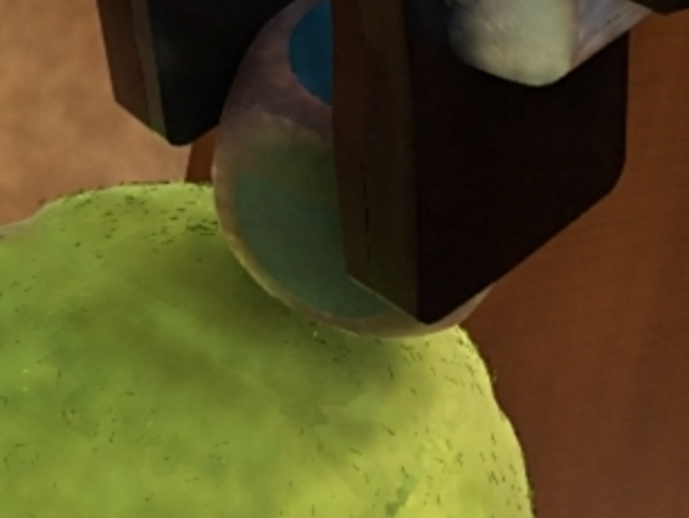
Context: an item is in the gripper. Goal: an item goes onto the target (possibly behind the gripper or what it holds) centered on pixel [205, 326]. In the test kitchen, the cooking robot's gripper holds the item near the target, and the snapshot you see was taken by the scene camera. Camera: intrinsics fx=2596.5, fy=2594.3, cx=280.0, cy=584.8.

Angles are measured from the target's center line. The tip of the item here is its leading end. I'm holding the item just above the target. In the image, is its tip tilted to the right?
Yes
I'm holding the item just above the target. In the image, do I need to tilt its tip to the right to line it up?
No
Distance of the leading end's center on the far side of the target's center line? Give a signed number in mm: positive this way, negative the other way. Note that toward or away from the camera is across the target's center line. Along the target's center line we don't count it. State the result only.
6.0
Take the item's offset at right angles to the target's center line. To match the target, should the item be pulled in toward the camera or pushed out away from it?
Pulled in
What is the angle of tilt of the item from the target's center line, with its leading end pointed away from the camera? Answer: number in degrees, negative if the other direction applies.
-5
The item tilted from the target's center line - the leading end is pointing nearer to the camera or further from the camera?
Nearer
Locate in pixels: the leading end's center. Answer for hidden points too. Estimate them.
[376, 254]
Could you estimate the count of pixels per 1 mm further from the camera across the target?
10.0
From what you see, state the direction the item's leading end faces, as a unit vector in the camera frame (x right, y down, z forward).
[0.05, 0.62, 0.78]
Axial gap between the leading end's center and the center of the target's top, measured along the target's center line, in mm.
5.6 mm
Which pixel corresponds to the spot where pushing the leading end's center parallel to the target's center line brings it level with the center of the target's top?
[365, 298]
